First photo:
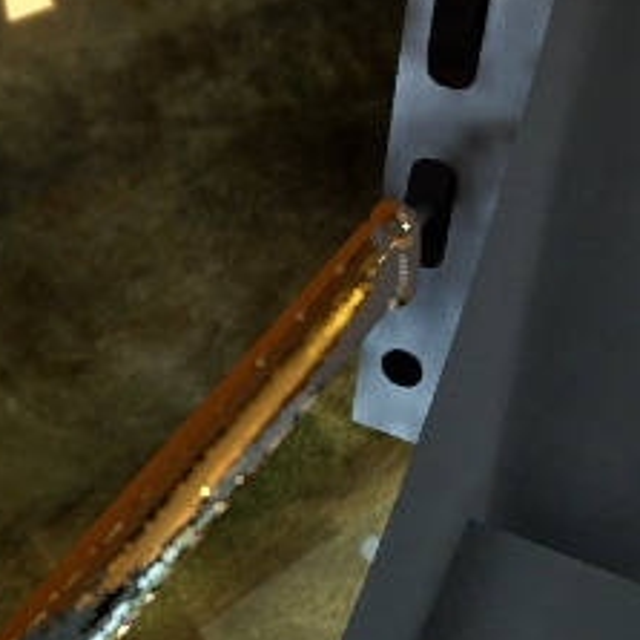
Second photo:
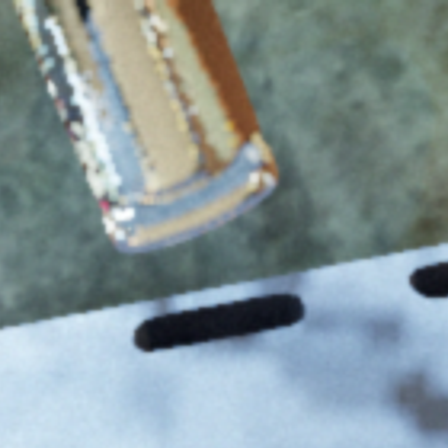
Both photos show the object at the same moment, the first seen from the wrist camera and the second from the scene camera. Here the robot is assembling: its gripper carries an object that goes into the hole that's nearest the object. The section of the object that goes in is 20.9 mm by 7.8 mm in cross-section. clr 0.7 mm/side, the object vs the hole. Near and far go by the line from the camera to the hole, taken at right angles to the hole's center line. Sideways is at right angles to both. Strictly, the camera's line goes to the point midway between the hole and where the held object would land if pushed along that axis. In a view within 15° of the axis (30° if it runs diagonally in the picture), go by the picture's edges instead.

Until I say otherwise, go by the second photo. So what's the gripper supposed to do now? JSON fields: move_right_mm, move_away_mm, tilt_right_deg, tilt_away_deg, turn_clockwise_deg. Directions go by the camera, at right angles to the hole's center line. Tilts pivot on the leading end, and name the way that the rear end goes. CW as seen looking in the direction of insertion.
{"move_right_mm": -0.2, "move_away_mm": 0.3, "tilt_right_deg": 12, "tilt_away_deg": -6, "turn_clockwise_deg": 2}
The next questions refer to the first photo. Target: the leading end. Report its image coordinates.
(404, 242)
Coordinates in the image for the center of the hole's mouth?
(427, 214)
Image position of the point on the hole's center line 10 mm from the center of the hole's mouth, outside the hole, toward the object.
(407, 237)
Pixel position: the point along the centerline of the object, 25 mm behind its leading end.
(325, 335)
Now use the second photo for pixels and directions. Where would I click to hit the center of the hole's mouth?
(218, 321)
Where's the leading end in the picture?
(203, 229)
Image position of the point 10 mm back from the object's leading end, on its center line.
(170, 147)
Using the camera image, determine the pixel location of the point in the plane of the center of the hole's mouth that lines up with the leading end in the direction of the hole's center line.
(219, 322)
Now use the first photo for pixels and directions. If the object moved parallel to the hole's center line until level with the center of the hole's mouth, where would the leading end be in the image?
(428, 214)
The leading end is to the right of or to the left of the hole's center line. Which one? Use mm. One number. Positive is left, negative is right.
0
